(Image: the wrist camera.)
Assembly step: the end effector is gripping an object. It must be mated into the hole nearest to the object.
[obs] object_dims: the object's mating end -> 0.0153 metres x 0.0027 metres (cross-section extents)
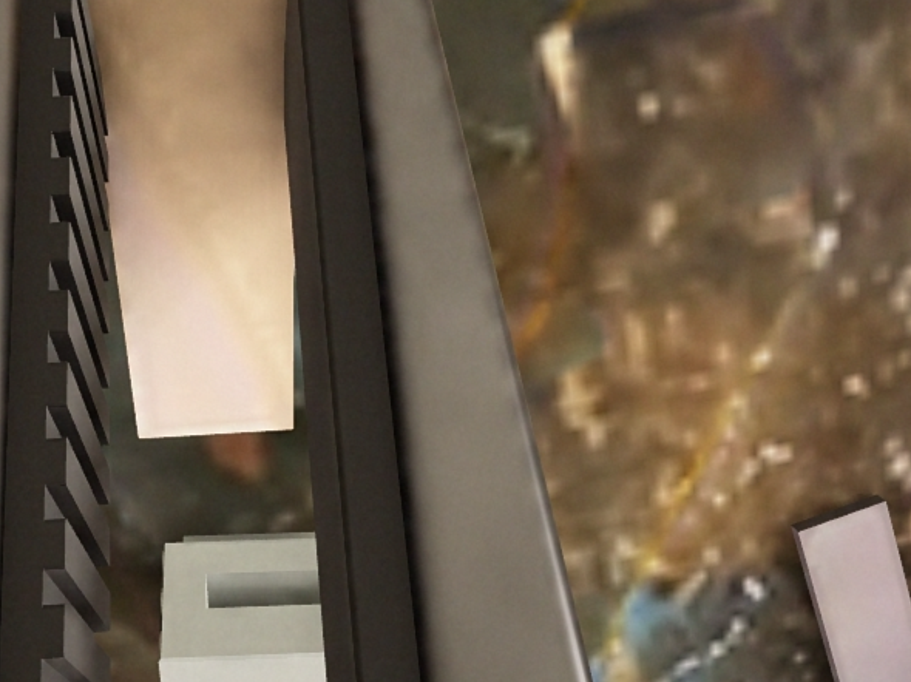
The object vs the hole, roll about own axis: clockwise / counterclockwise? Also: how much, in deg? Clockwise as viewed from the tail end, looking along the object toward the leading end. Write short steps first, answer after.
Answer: Across its leading end, its midline runs from (138, 431) to (291, 419)
Matched to the hole, that would run from (138, 427) to (291, 422)
So it's rolled about 3° counterclockwise
Answer: 3° counterclockwise
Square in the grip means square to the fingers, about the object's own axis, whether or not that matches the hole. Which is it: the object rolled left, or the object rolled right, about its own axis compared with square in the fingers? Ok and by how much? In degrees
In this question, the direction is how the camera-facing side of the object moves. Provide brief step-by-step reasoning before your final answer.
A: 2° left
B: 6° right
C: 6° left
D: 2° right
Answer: Across its leading end, its midline runs from (138, 431) to (291, 419)
Square in the fingers, that would run from (138, 428) to (291, 421)
So it's rolled about 2° right
Answer: D
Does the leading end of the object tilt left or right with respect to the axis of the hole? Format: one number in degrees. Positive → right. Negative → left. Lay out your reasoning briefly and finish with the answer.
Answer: Leading end at (215, 425)
30 mm back along its center line: (201, 168)
If it were straight, that would be at (203, 169)
The difference has a component of 2.4 px left
At about 12.24 px/mm, that's 2.4 / 12.24 = 0.2 mm
Its tail end leans asin(0.2 / 30) = 0° that way
Answer: 0
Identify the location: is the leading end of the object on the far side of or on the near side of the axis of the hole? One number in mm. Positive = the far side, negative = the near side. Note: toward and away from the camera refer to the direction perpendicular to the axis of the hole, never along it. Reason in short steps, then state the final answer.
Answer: Leading end at (215, 425), hole at (279, 588)
Gap along the axis ≈ 31.4 mm
Pushed straight in, it lands at (224, 612)
Its miss has a component of 22.9 px to the near side
Scale that way ≈ 7.11 px/mm
Offset = 22.9 / 7.11 = 3.2 mm
Answer: -3.2
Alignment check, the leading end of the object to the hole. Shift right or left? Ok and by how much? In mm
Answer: 6.6 mm right
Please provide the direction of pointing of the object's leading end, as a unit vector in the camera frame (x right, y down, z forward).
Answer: [0.01, 0.76, 0.65]
